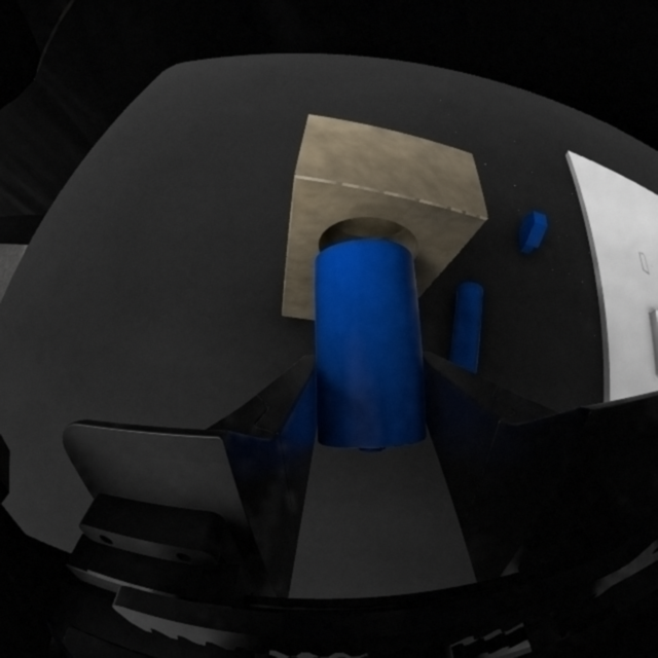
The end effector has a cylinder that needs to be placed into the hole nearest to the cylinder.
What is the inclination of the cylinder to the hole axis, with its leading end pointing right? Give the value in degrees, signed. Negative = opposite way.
-6
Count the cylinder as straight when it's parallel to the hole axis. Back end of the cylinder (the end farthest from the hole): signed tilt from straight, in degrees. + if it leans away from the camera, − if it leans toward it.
9°
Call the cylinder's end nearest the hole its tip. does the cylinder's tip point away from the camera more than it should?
no
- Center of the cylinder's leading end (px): (363, 260)
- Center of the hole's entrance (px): (368, 249)
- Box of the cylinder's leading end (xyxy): [314, 237, 412, 278]
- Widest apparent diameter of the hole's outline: 100 px
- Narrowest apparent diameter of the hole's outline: 58 px
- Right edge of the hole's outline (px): (418, 252)
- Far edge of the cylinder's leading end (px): (362, 278)
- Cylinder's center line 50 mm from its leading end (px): (371, 414)
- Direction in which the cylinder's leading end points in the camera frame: [-0.03, -0.98, 0.22]
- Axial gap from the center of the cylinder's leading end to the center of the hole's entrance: 4.4 mm
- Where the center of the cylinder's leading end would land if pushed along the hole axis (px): (364, 250)
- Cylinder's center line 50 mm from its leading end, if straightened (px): (354, 412)
